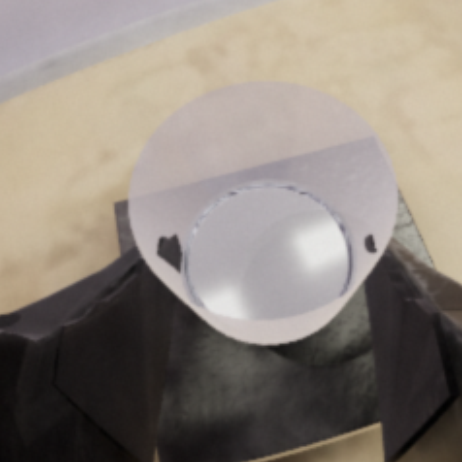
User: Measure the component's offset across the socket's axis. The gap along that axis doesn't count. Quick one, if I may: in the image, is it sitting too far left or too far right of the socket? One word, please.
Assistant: left
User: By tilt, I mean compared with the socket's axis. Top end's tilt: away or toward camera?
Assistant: toward
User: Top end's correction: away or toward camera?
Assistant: away
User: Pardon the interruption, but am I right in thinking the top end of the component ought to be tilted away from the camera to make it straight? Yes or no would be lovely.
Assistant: Yes
